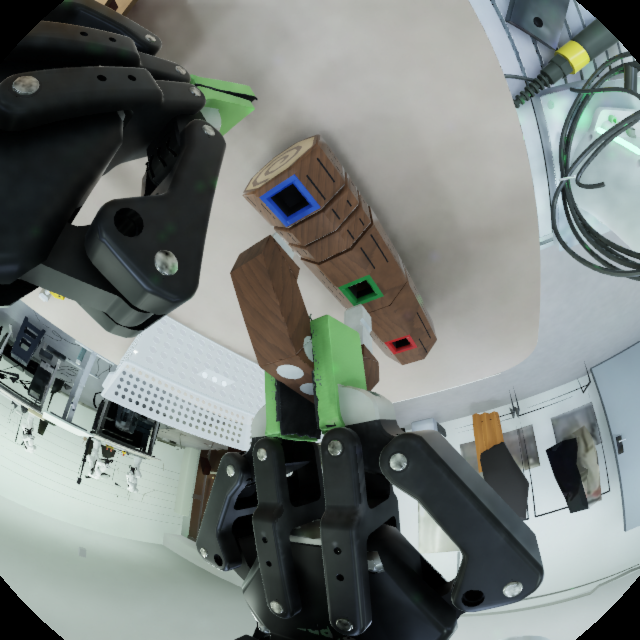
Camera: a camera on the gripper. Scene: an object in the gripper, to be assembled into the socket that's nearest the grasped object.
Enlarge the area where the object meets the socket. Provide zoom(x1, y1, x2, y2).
zoom(310, 240, 410, 340)
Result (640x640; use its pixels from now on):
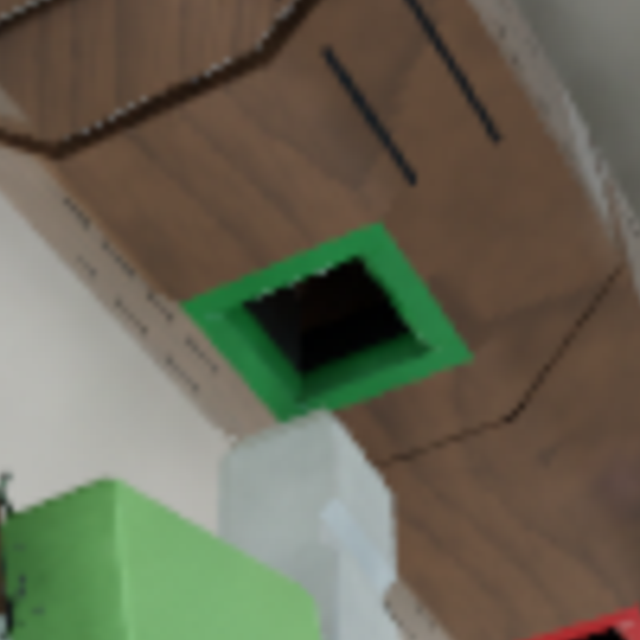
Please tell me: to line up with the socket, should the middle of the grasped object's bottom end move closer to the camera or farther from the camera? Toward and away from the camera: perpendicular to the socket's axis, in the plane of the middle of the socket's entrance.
closer
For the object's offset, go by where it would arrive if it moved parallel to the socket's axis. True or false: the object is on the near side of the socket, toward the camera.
False
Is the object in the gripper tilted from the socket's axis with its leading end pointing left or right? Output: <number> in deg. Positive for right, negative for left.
2
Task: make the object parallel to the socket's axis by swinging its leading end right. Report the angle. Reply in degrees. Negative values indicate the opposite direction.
-2
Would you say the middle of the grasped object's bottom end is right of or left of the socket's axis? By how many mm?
3 mm left
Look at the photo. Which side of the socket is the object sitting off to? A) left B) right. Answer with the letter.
A
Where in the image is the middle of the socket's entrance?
(329, 331)
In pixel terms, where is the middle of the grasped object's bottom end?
(305, 450)
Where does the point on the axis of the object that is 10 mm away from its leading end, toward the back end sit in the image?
(306, 530)
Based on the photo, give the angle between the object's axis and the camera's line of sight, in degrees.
46
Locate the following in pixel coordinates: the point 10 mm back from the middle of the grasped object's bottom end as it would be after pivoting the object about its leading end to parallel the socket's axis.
(310, 536)
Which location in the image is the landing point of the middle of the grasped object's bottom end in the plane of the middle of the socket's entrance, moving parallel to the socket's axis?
(301, 367)
